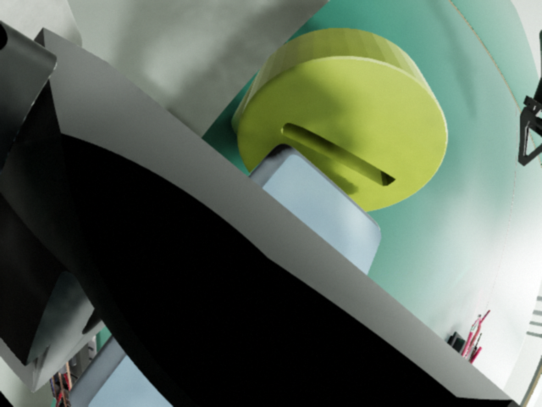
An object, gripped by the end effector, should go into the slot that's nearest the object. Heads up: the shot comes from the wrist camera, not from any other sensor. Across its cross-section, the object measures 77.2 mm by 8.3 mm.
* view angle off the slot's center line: 46°
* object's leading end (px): (333, 186)
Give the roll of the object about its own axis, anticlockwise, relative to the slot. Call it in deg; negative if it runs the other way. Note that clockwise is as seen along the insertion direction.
1
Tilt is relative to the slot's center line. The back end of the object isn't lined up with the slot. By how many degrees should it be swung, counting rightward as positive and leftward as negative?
+21°
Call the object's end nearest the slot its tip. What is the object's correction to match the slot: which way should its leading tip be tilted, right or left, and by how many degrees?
Left, 21 degrees
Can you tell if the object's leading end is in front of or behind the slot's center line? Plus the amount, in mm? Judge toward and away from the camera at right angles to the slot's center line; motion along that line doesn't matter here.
5.2 mm behind
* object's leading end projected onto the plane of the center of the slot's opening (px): (333, 163)
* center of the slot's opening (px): (343, 157)
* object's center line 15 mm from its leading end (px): (323, 205)
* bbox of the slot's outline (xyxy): [280, 122, 393, 185]
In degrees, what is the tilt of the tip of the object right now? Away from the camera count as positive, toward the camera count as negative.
+10°
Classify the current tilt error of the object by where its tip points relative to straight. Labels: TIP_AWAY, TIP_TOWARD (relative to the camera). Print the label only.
TIP_AWAY
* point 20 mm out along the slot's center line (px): (344, 184)
